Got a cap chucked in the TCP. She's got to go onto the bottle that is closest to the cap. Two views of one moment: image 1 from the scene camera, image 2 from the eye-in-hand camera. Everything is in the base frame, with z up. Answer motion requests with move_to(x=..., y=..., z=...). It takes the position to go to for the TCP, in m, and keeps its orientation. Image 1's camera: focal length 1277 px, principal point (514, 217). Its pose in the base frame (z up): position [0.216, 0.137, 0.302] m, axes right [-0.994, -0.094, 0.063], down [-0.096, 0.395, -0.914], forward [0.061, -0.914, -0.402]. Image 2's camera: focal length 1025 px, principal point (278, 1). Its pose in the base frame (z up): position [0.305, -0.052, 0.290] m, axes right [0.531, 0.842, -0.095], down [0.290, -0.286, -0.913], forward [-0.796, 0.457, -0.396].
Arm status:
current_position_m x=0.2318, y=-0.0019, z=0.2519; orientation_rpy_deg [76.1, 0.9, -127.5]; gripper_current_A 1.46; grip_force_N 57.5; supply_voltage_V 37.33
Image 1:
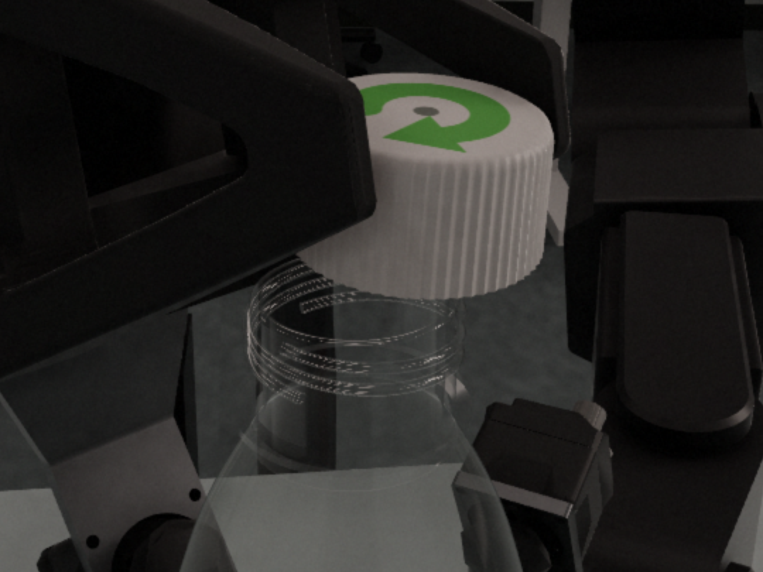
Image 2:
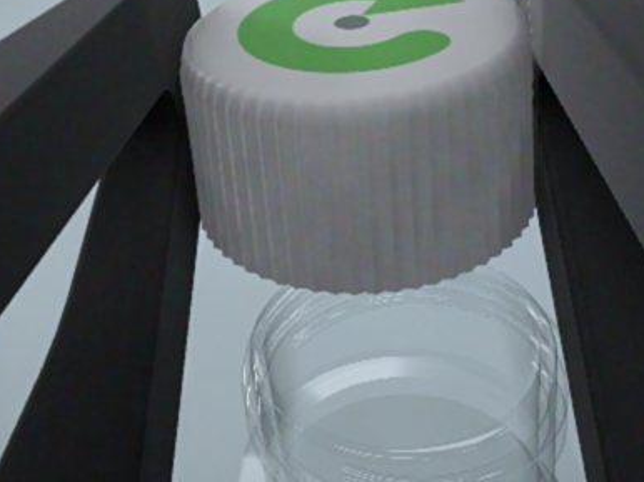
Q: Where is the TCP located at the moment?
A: x=0.2318, y=-0.0019, z=0.2519
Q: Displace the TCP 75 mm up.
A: move_to(x=0.2318, y=-0.0019, z=0.3269)
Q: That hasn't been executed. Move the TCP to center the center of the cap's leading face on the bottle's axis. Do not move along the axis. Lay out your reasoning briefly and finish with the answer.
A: Now at x=0.2318, y=-0.0019, z=0.2519
Move by x=0.0083, y=-0.0032, z=0.0000
x: 0.2318 + 0.0083 = 0.2401
y: -0.0019 - 0.0032 = -0.0051
z: 0.2519 + 0.0000 = 0.2519
Answer: move_to(x=0.2401, y=-0.0051, z=0.2519)
